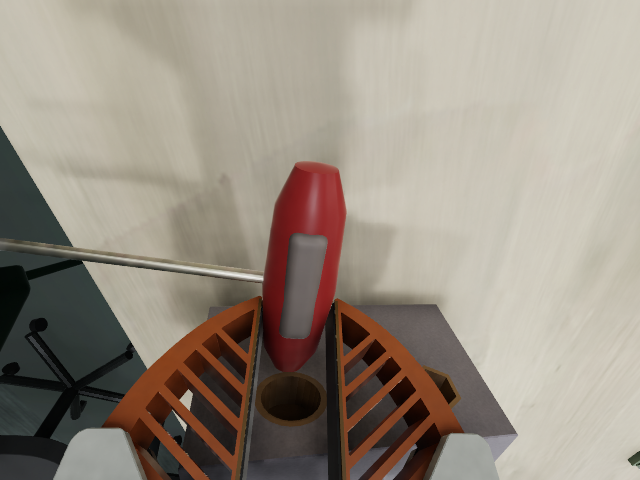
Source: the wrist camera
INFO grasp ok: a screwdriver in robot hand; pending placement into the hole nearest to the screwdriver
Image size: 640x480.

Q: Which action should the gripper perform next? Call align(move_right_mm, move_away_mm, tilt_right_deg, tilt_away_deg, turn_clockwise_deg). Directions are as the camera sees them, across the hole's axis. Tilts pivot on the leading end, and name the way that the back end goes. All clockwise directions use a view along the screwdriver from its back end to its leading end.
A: align(3.2, -6.6, -1, 0, 0)
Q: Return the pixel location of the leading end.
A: [287, 364]
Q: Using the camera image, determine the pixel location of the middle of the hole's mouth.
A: [291, 397]
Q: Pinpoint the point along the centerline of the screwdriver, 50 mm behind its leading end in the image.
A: [302, 267]
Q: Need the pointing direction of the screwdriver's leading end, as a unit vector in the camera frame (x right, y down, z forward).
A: [-0.15, 0.83, 0.53]
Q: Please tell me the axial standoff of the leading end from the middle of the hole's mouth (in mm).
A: 11.9 mm
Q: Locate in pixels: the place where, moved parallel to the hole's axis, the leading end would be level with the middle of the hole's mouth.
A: [285, 381]
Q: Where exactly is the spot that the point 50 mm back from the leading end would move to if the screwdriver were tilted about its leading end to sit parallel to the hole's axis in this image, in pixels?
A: [299, 266]
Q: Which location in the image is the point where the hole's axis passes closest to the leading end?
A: [293, 379]
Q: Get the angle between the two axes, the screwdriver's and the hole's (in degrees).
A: 1 degree
